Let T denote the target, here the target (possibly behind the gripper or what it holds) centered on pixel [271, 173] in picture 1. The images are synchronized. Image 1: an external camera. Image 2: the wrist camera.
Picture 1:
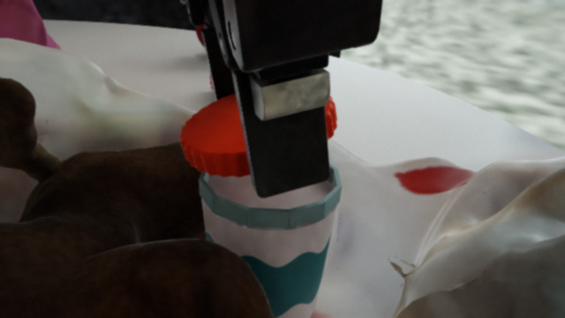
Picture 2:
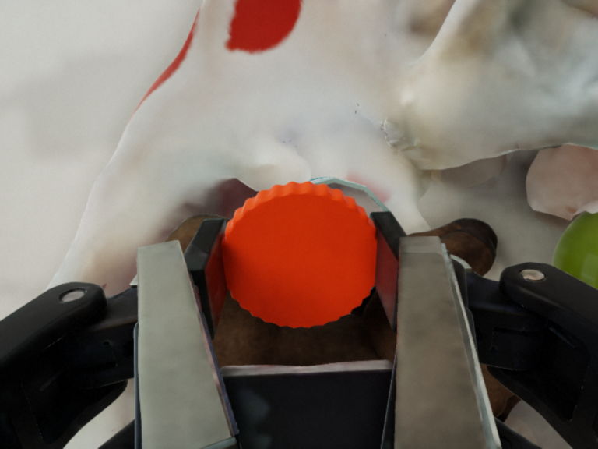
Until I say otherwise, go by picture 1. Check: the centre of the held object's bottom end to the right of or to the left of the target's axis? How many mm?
3.8 mm left
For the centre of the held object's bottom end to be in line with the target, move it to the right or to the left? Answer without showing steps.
Right
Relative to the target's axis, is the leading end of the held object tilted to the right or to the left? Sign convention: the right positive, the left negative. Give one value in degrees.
14.6
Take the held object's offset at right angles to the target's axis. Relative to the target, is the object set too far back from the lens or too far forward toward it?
Too far back from the lens, 11.1 mm.
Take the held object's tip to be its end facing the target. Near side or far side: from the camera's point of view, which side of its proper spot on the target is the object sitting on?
Far side
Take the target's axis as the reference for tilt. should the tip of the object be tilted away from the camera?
no
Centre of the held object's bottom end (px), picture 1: (261, 135)
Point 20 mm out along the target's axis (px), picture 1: (273, 115)
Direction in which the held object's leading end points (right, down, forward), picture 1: [0.20, 0.85, 0.49]
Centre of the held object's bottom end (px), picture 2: (300, 253)
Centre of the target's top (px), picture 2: (332, 243)
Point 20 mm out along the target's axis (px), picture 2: (339, 260)
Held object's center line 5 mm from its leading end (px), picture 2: (300, 261)
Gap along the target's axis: 8.7 mm
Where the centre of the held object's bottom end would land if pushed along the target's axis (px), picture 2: (299, 246)
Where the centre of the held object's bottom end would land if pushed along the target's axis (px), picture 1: (260, 158)
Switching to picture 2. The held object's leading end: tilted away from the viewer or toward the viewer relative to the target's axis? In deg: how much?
14.9° toward
